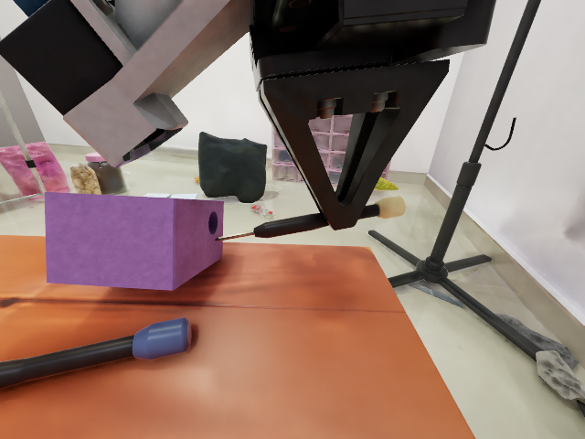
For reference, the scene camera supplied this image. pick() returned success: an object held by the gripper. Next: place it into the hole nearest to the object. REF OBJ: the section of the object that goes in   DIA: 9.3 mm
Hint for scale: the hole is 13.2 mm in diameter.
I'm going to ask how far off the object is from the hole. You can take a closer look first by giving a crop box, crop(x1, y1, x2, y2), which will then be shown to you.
crop(180, 190, 280, 290)
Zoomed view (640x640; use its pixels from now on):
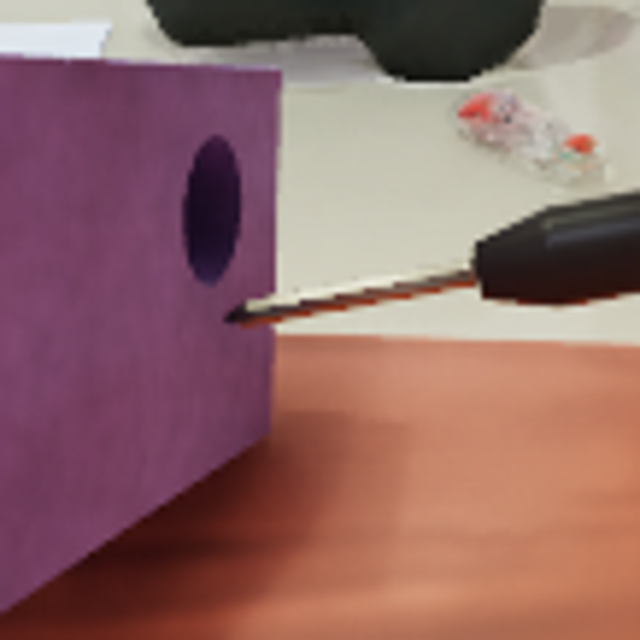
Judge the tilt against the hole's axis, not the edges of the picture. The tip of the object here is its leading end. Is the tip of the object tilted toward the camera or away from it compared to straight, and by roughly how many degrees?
Toward the camera, 7°
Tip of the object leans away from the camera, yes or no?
No
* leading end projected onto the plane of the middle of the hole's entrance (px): [203, 318]
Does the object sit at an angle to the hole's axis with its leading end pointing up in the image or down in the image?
down
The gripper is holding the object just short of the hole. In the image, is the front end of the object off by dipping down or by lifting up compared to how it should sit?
down
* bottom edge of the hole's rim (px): [208, 286]
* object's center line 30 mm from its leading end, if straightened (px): [564, 338]
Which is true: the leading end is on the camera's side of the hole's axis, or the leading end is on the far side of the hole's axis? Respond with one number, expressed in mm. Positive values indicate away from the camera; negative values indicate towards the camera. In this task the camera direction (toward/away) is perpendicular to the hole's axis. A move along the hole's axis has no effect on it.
0
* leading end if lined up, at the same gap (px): [229, 211]
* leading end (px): [219, 319]
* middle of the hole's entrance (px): [214, 210]
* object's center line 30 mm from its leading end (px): [563, 256]
